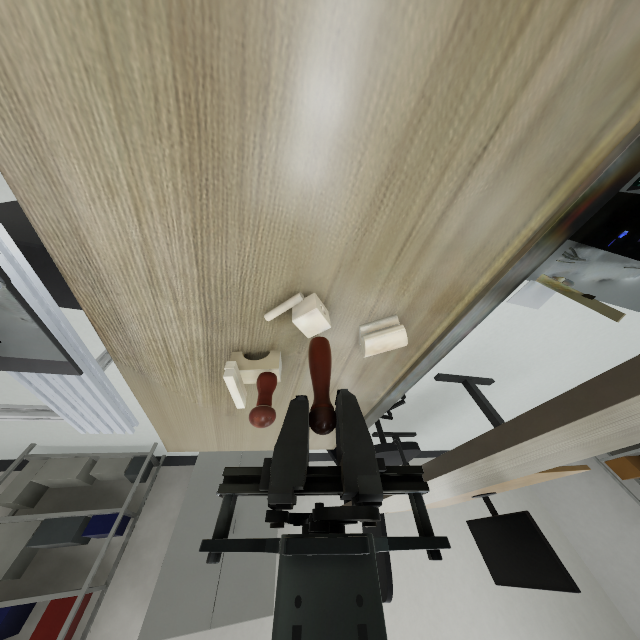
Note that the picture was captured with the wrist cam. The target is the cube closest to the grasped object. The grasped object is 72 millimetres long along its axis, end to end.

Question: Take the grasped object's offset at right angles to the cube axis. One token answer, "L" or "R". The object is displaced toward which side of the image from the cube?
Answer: R
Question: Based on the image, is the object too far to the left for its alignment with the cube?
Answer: No
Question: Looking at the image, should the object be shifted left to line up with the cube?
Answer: Yes
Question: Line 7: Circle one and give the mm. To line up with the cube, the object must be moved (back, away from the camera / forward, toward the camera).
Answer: Back, away from the camera, 4 mm
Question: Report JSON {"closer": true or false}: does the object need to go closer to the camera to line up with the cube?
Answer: {"closer": false}
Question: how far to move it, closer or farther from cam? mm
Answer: farther, 4 mm
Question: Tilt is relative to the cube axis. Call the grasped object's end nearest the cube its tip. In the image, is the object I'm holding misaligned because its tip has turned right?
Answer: Yes
